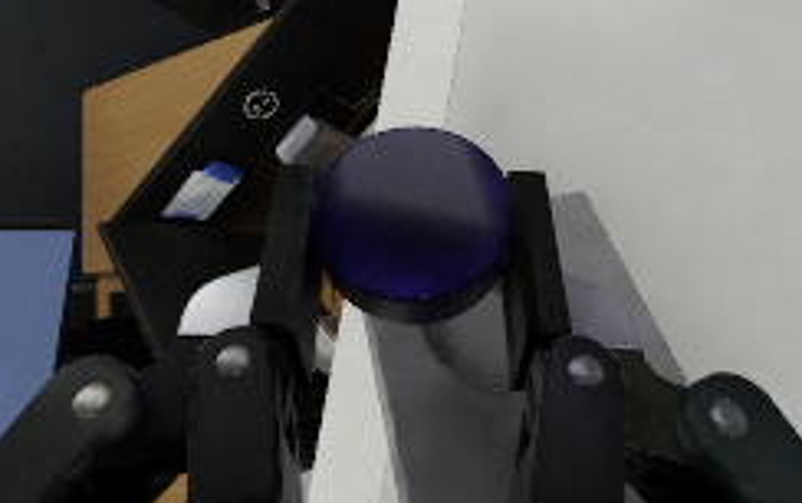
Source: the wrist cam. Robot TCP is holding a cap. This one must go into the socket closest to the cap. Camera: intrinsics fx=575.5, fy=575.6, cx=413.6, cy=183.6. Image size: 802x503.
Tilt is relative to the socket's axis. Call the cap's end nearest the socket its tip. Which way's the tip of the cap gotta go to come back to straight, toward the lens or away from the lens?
Toward
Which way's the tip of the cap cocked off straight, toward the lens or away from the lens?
Away
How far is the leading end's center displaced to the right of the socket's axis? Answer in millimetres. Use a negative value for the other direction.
-23.7
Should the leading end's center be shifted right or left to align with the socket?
Right
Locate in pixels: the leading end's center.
[412, 237]
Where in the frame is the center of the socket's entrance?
[498, 312]
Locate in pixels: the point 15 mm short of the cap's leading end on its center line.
[413, 204]
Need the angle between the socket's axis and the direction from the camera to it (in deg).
29°
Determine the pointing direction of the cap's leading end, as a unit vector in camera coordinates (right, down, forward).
[-0.01, 0.51, 0.86]
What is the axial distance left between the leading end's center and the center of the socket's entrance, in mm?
33.2 mm
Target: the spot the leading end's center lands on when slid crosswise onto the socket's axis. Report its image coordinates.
[521, 241]
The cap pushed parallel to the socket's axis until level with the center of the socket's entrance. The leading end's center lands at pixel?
[408, 308]
